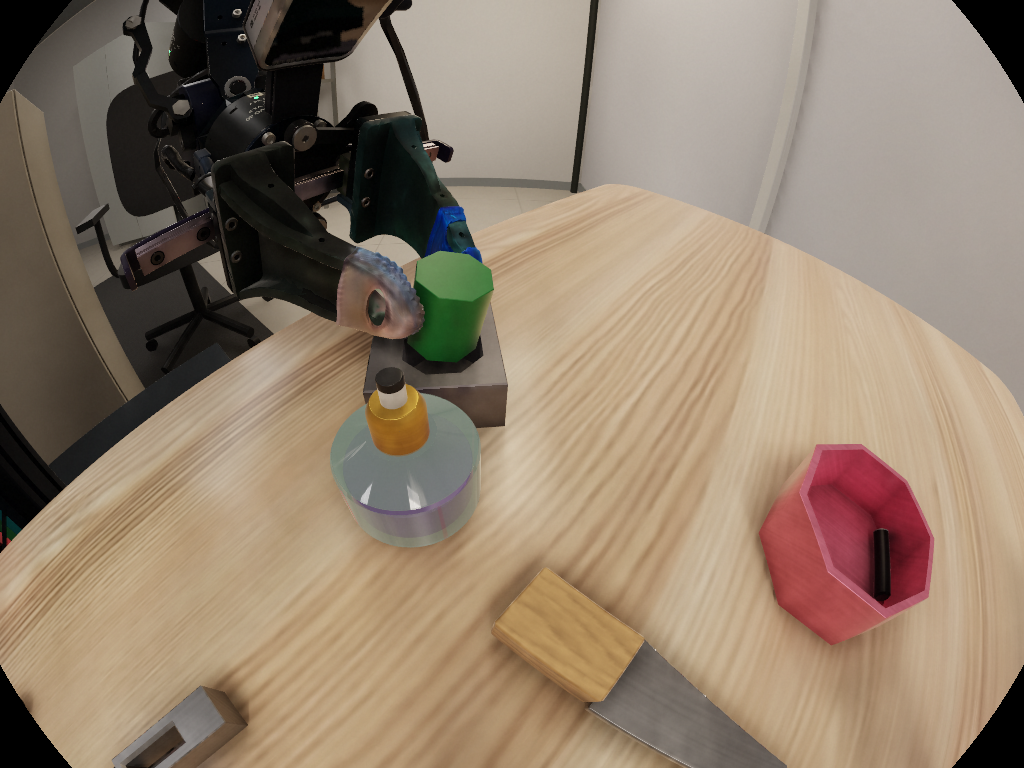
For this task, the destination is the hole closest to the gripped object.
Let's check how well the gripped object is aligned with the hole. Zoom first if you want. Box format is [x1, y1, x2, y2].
[330, 230, 500, 400]
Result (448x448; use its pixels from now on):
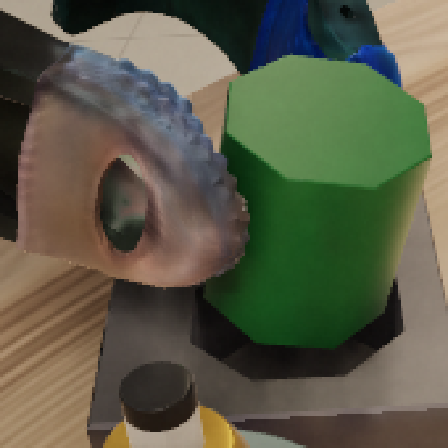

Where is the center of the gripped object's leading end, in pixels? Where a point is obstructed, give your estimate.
(293, 279)

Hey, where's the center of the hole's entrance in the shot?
(296, 309)

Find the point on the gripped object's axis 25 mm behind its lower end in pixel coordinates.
(324, 135)

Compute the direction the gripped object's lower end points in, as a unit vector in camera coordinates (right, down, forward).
[-0.27, 0.59, 0.76]

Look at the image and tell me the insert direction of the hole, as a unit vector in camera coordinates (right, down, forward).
[-0.06, 0.73, 0.68]

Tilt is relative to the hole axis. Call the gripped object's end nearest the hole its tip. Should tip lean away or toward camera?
toward

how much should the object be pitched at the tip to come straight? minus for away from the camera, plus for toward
+11°

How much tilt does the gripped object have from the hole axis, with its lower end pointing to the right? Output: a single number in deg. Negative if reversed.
-10

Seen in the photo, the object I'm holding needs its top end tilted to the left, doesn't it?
Yes
